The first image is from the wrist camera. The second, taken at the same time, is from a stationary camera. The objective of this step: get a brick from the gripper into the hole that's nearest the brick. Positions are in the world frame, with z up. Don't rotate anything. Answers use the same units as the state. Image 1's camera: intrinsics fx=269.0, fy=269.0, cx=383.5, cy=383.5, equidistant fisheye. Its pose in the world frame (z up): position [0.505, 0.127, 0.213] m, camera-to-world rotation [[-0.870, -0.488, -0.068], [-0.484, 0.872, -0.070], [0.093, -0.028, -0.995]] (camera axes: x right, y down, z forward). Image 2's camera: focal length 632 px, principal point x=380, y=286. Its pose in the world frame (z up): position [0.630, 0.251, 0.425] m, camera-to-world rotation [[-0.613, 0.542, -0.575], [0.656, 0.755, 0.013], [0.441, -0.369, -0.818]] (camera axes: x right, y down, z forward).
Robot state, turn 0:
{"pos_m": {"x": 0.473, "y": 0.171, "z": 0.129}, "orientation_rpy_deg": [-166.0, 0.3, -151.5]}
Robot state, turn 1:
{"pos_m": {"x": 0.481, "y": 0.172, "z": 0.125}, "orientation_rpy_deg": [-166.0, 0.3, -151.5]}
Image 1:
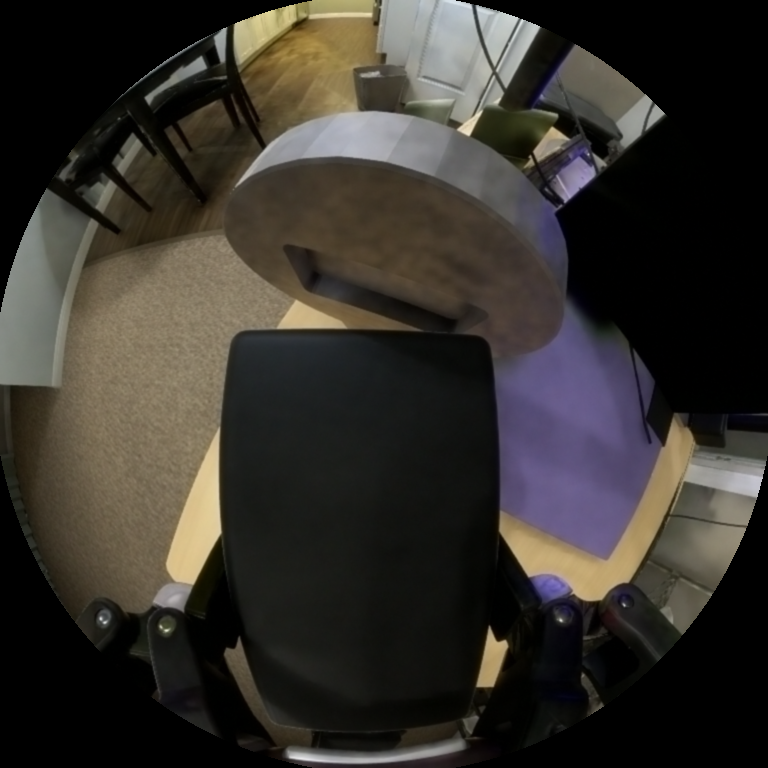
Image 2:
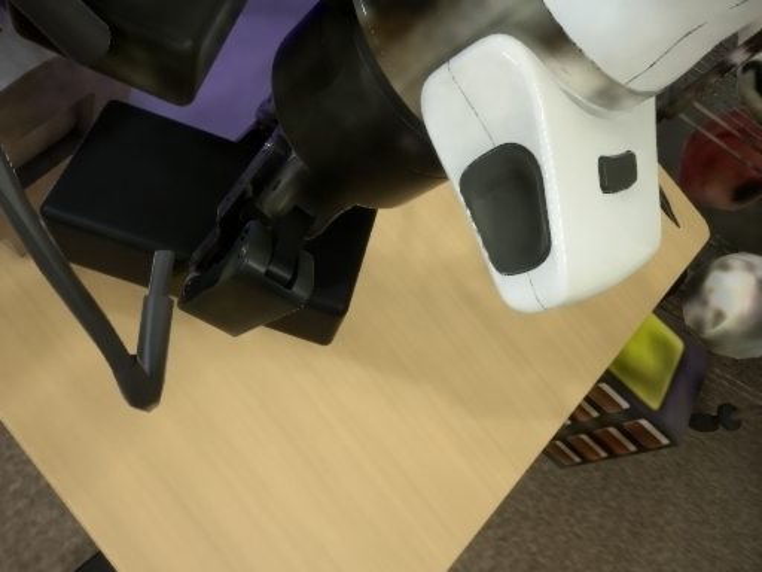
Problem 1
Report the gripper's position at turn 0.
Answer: {"x": 0.473, "y": 0.171, "z": 0.129}
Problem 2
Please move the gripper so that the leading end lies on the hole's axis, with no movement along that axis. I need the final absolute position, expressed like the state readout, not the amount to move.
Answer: {"x": 0.482, "y": 0.172, "z": 0.112}
